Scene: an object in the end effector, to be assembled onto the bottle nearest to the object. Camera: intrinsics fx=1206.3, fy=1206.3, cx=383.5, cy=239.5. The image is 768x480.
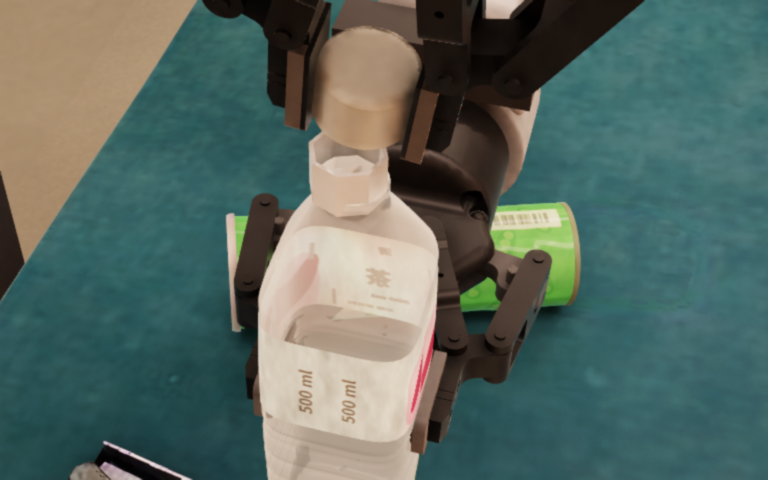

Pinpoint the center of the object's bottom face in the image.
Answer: [363, 108]
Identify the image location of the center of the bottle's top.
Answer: [348, 149]
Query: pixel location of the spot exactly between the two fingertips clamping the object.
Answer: [362, 110]
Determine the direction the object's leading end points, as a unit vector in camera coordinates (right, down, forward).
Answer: [-0.11, 0.53, 0.84]
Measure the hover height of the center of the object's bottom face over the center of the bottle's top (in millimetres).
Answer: 19
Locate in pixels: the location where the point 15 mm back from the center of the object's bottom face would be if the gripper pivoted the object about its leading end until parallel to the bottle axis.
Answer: [364, 69]
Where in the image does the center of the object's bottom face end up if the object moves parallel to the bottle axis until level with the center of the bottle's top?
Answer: [362, 153]
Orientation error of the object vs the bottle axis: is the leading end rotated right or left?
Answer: left
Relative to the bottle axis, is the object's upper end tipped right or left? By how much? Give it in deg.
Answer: 5° right
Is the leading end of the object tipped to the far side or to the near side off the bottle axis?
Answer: far side
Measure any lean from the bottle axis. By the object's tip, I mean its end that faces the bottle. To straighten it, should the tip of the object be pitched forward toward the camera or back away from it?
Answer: The tip should be pitched forward toward the camera.
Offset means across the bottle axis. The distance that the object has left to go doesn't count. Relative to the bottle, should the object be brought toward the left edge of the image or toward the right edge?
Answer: It should be brought toward the left edge.
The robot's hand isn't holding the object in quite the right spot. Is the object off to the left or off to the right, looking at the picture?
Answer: It's off to the right.
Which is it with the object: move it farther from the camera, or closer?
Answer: Move it farther from the camera, 1 mm.
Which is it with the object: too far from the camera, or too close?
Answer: Too close to the camera, 1 mm.
